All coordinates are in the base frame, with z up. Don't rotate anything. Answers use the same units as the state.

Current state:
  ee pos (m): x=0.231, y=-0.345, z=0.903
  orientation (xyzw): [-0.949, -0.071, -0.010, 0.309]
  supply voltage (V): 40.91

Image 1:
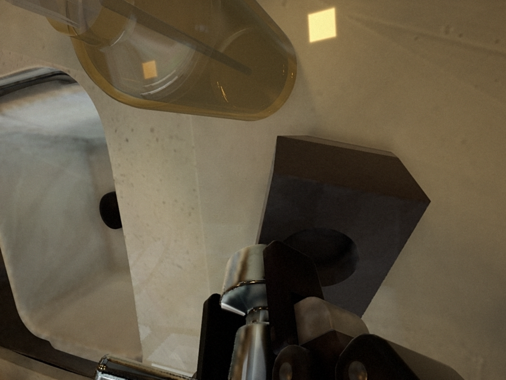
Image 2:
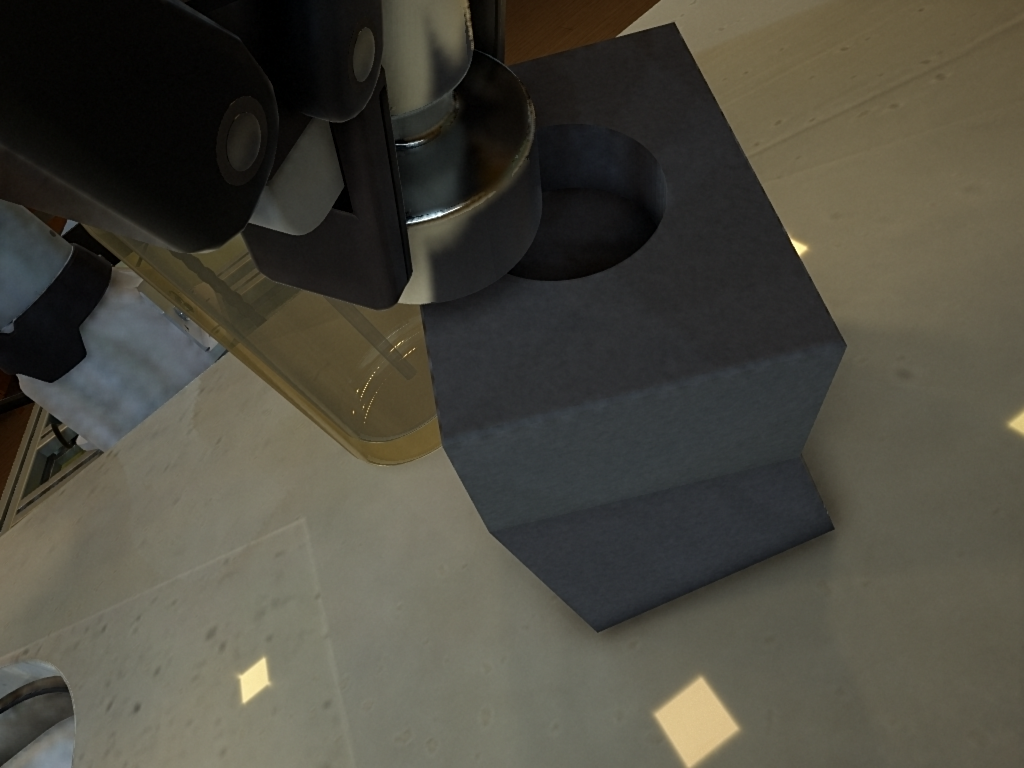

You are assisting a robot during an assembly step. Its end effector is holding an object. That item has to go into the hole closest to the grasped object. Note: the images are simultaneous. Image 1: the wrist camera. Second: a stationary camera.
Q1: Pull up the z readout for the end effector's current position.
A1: 0.903
